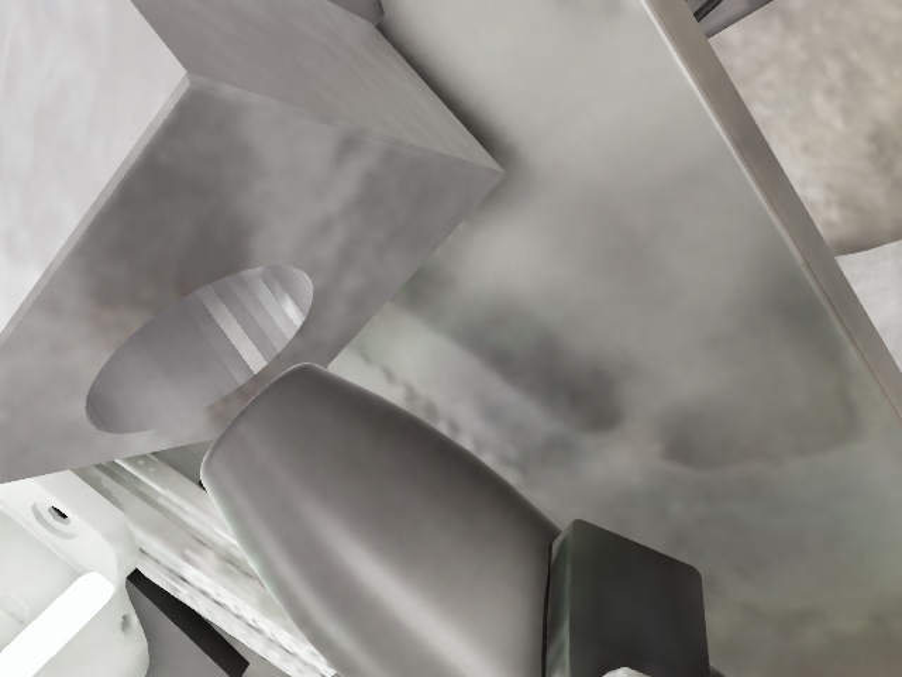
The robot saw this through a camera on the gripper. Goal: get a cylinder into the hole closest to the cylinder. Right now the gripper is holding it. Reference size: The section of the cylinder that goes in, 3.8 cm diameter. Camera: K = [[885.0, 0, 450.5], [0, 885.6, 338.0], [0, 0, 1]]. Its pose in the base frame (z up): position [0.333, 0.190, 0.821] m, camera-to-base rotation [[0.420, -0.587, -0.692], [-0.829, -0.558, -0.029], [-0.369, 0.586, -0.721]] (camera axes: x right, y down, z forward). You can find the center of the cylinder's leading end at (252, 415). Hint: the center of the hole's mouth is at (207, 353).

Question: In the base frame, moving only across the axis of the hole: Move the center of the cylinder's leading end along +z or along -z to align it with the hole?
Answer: -z
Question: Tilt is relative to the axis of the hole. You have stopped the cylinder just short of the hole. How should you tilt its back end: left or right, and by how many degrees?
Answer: Left, 11°
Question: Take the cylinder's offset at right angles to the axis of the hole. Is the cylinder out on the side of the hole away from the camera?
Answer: No
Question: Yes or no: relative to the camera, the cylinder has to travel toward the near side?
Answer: No
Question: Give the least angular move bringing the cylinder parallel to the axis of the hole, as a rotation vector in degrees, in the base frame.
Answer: [-14, 0, 1]
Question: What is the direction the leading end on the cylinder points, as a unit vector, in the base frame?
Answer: [0.02, 0.99, -0.17]
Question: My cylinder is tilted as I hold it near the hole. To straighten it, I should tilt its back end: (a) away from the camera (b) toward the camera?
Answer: b
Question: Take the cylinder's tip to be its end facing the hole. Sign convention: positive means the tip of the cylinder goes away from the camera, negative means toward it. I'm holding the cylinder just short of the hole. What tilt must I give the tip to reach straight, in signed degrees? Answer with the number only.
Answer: 8
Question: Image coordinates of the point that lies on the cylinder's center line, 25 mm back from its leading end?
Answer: (368, 521)
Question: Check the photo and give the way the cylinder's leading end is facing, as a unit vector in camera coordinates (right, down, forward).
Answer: [-0.75, -0.66, 0.08]
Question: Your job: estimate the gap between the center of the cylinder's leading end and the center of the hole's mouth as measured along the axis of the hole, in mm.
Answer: 14.4 mm
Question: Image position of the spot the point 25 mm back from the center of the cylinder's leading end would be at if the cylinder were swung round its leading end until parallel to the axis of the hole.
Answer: (343, 542)
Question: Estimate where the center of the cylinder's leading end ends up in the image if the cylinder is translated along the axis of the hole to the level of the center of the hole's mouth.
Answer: (204, 347)
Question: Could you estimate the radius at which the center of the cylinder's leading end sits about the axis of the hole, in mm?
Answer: 2.3 mm
